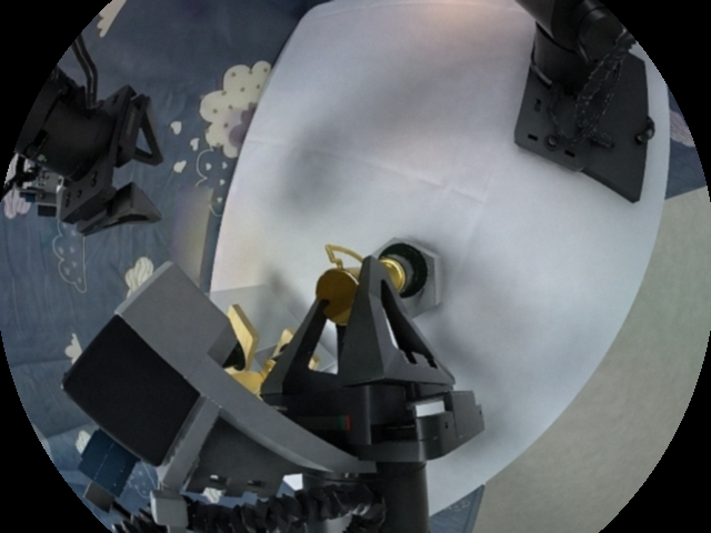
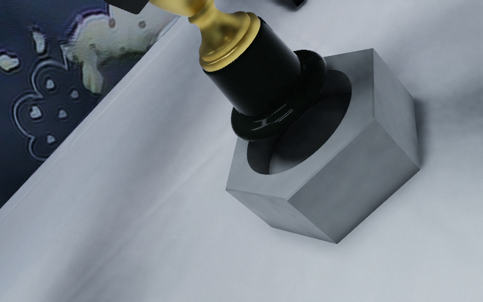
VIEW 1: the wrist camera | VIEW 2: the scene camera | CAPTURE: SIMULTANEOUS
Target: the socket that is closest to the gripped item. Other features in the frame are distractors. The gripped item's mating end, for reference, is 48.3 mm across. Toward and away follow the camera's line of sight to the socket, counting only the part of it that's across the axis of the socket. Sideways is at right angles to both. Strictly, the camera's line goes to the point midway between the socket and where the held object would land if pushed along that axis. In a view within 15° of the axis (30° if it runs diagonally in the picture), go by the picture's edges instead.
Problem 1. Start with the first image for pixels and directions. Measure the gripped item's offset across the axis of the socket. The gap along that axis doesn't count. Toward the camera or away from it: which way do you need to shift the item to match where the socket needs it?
Away
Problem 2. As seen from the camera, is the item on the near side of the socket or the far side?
near
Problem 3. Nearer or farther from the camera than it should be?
nearer
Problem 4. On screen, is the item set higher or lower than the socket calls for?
higher
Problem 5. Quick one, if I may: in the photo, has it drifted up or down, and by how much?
Up, 9.0 mm
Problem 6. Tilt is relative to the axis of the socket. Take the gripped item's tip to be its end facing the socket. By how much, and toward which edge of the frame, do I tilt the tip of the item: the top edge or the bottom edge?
4° toward the bottom edge
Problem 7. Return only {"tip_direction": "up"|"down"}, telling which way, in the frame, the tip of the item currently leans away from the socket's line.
{"tip_direction": "up"}
